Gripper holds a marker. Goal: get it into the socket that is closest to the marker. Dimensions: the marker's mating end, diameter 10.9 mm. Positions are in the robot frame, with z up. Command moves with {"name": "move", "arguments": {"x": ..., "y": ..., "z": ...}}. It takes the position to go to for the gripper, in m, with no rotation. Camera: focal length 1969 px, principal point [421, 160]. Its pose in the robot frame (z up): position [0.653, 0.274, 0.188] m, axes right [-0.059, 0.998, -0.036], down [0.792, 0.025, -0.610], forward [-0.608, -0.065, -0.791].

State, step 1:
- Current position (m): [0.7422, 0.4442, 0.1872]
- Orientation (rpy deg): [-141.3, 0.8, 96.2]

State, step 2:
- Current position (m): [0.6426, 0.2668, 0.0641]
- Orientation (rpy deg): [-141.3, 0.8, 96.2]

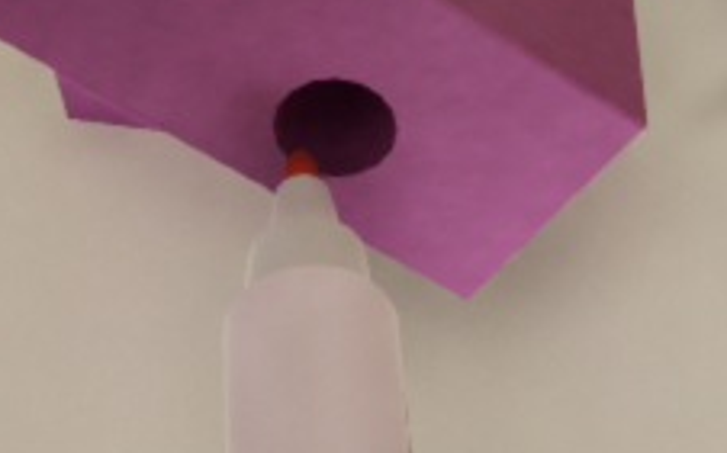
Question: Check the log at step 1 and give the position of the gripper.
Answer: [0.7422, 0.4442, 0.1872]
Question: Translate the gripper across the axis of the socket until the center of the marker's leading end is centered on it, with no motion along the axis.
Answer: {"name": "move", "arguments": {"x": 0.6424, "y": 0.2699, "z": 0.0643}}
